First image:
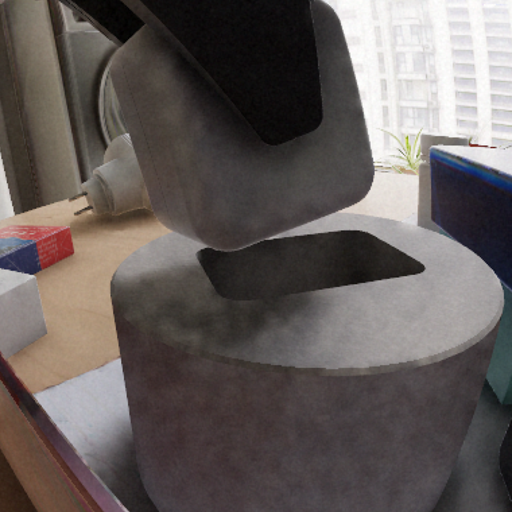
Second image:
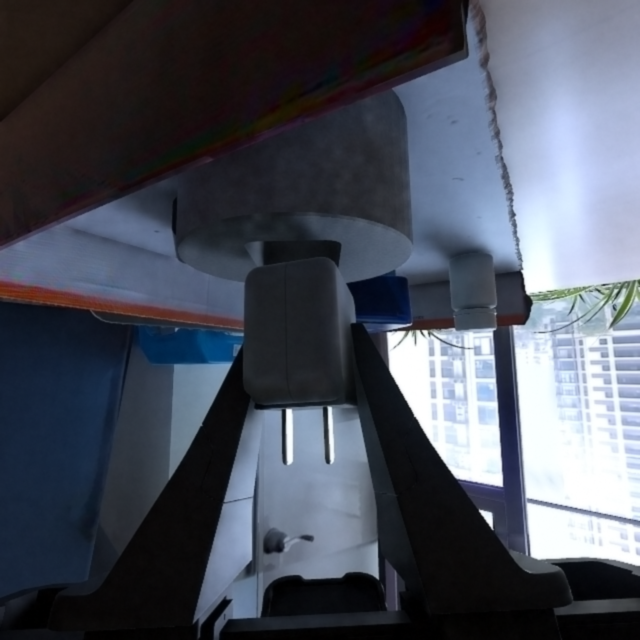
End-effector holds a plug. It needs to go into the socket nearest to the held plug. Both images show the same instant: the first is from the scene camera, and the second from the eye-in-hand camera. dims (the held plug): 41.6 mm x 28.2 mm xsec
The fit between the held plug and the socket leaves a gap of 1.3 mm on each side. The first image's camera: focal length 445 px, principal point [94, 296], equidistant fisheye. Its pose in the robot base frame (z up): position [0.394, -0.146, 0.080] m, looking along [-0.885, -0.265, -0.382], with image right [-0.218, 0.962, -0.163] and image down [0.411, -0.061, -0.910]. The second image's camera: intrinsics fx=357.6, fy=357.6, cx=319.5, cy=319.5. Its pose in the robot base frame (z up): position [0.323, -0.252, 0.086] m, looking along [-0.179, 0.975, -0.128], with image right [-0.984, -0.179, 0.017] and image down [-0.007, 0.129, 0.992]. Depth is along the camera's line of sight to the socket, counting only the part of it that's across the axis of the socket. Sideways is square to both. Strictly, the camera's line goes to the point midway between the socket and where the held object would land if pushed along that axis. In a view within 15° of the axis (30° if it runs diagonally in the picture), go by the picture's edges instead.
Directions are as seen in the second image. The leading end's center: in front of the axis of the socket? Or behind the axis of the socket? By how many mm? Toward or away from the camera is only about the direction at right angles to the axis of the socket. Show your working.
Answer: The second image: leading end at [305, 279], socket at [297, 261]
The first image: leading end at [270, 218], socket at [307, 258]
Let g be the gap along the axis, d the offset away from the second image's camera, and s the offset to the right in the second image
s ≈ 2.7 mm
In the second image it looks 6.0 mm out along the axis: 0.96 g + 0.29 d = 6.0
In the first image it looks -7.7 mm across the axis (right is positive): 0.94 d - 0.35 s = -7.7
Solving: g = 8.4 mm, d = -7.2 mm
Answer: 7.2 mm in front

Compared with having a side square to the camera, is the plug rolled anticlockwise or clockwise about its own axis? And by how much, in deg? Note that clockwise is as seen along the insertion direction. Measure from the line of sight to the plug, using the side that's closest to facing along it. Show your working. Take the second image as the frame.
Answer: Across its leading end, its midline runs from [269, 284] to [341, 274]
Square to the camera, that would run from [267, 280] to [342, 278]
So it's rolled about 16° anticlockwise
Answer: 16° anticlockwise

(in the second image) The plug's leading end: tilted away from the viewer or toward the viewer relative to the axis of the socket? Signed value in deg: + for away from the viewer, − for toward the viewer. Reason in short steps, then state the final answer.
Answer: If it were straight, the plug would be seen about 76° from end-on
It's seen about 67° from end-on
Its rear end leans 76 - 67 = 9° toward the viewer, so its leading end points away from the viewer
Answer: 9

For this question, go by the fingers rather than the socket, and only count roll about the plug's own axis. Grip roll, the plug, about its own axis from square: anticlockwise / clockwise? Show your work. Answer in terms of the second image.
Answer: Across its leading end, its midline runs from [269, 284] to [341, 274]
Square in the fingers, that would run from [267, 281] to [342, 278]
So it's rolled about 15° anticlockwise
Answer: anticlockwise

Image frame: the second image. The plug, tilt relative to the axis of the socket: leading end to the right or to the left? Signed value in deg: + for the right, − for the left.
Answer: -1

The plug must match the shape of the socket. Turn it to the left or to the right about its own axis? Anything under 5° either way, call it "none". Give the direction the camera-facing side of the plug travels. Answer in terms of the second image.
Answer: right

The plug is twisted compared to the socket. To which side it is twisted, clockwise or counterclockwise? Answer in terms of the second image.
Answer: Counterclockwise
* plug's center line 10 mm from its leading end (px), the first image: [259, 170]
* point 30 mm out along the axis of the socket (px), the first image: [301, 108]
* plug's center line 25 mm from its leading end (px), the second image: [307, 351]
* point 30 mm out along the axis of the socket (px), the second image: [297, 344]
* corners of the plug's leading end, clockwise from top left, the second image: [247, 264], [329, 251], [350, 292], [287, 300]
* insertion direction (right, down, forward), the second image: [-0.02, -0.99, 0.13]
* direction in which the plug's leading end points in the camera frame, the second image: [-0.04, -0.96, 0.28]
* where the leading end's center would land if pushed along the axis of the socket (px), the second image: [304, 255]
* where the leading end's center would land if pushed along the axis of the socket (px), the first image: [271, 257]
